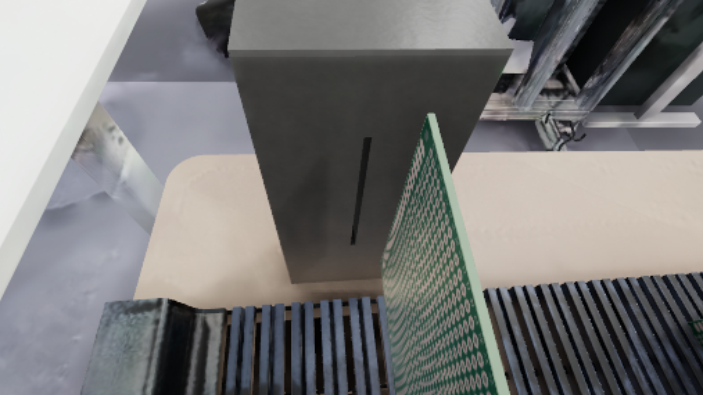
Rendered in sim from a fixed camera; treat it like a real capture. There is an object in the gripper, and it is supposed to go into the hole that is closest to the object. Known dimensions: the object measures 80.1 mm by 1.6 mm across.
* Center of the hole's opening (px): [358, 203]
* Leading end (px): [398, 211]
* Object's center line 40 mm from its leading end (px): [421, 354]
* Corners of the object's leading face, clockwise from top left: [427, 113], [434, 113], [384, 262], [380, 262]
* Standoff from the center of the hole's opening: 24 mm
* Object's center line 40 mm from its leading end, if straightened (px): [424, 354]
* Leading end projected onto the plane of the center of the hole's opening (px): [387, 150]
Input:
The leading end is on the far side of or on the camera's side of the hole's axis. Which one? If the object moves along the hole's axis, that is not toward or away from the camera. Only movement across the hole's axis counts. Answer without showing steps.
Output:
Camera's side
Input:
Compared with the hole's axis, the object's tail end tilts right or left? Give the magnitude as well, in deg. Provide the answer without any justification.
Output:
Left, 1 degree
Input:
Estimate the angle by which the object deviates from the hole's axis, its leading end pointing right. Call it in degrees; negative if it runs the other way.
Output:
1
